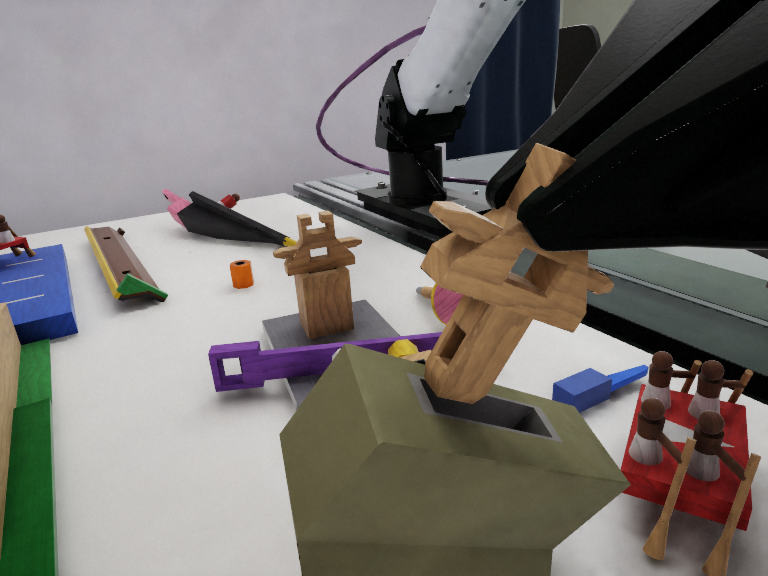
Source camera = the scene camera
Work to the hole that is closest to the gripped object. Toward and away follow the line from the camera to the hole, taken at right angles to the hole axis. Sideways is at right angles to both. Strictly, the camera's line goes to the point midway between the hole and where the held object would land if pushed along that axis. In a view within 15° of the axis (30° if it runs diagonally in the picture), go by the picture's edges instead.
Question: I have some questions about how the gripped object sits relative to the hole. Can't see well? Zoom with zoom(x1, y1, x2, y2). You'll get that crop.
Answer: zoom(210, 106, 680, 576)
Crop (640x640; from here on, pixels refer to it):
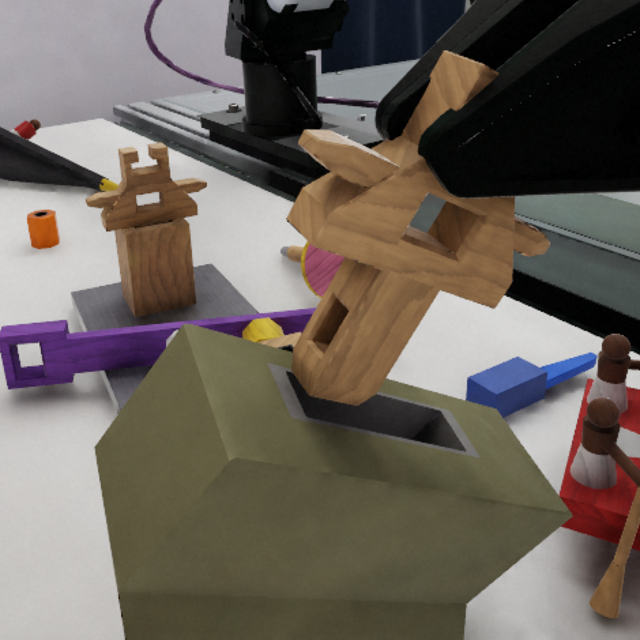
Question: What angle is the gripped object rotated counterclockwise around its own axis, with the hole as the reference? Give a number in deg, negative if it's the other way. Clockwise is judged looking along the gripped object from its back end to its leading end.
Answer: -0.7
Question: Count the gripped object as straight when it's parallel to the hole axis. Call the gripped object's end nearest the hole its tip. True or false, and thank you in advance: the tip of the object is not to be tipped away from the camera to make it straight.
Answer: False
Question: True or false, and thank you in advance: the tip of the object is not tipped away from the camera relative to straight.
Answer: True
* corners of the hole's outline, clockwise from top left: (284, 370), (440, 410), (467, 452), (306, 417)
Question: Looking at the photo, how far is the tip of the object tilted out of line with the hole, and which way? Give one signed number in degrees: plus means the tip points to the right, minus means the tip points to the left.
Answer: 9.9°
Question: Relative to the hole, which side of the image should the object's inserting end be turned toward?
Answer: Left
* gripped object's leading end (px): (324, 389)
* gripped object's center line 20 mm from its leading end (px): (378, 296)
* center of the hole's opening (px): (381, 413)
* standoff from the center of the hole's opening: 2.2 mm
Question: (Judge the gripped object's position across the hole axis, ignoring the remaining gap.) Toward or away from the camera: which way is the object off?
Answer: Toward the camera
